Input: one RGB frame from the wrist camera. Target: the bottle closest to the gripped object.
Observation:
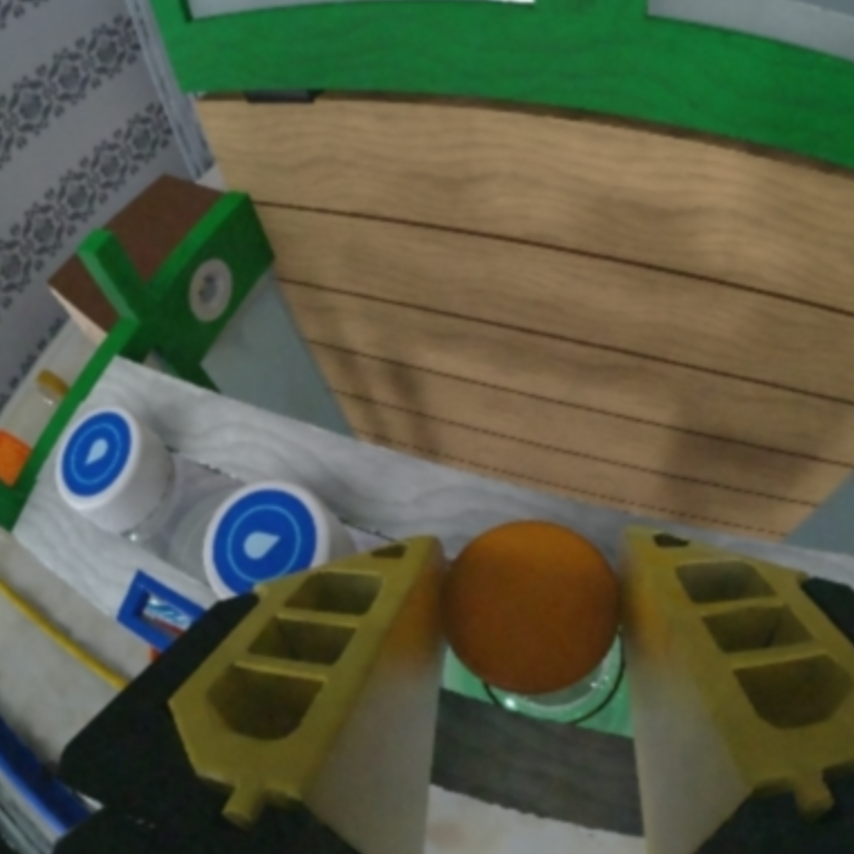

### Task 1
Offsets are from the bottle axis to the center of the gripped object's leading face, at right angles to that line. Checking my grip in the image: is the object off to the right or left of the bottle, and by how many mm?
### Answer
Left, 3.6 mm
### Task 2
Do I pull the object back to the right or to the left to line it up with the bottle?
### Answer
right
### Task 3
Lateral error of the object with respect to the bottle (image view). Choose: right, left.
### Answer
Left
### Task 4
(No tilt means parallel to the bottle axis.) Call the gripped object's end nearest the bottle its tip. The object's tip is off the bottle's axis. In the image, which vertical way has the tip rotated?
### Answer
Up
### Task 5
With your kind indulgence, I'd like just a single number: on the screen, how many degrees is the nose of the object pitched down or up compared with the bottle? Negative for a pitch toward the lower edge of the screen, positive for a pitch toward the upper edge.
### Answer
+4°
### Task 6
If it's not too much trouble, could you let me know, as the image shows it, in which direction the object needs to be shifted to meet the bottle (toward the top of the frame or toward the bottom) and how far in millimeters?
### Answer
Toward the bottom of the frame, 6.0 mm
